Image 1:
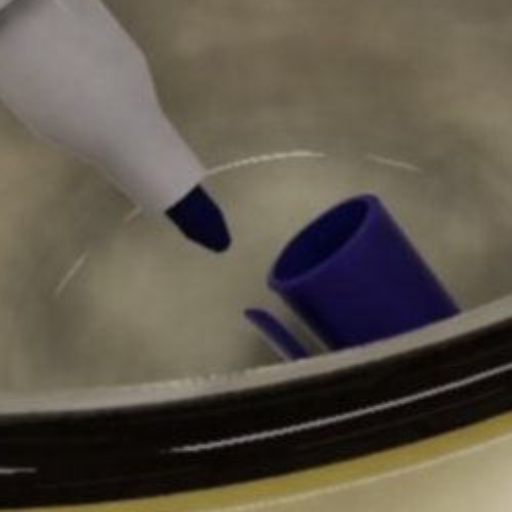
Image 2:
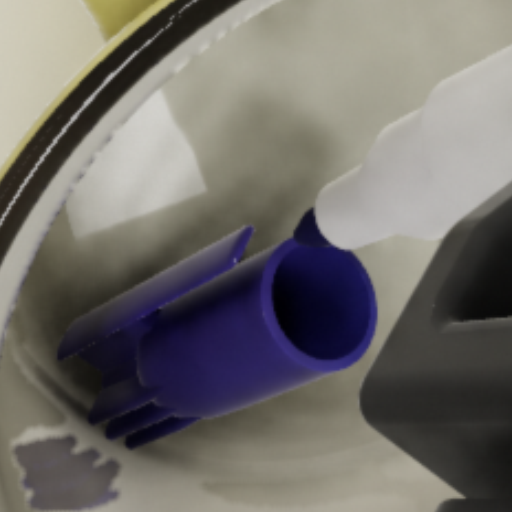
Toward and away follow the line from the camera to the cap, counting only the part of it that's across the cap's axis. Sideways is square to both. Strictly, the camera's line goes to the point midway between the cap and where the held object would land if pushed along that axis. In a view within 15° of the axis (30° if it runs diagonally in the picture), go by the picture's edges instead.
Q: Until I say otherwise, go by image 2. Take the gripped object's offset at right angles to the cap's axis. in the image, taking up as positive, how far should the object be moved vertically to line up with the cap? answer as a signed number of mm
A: -7 mm
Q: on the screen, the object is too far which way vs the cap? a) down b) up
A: b
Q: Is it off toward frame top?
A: Yes
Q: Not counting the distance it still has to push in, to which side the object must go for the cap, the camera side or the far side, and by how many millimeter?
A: To the far side, 5 mm.
